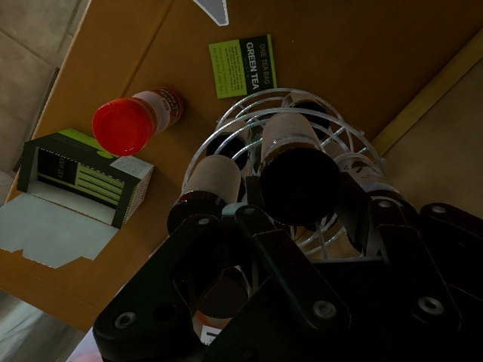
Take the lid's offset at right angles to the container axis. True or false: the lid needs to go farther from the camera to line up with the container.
True

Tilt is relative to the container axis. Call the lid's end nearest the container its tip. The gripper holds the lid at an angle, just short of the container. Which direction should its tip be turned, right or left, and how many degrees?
Right, 6 degrees
